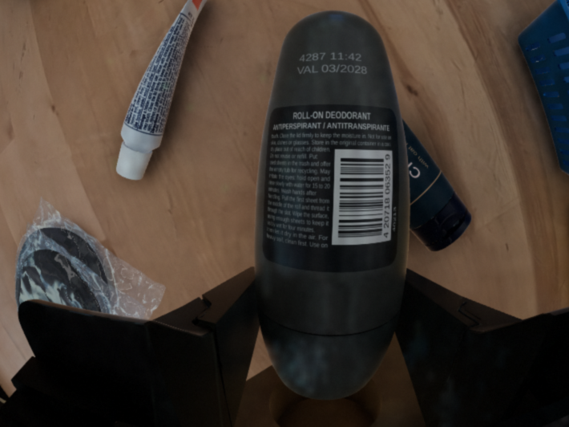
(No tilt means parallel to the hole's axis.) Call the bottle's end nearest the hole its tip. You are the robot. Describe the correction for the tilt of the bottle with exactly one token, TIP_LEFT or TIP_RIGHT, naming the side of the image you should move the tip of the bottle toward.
TIP_RIGHT

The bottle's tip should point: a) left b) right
b

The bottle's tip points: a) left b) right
a

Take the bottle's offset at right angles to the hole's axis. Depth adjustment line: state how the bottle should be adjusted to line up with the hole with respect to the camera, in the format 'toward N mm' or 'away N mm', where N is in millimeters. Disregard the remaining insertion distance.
away 3.3 mm

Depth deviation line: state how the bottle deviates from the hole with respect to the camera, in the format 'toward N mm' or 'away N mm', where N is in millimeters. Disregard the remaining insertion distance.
toward 3.3 mm
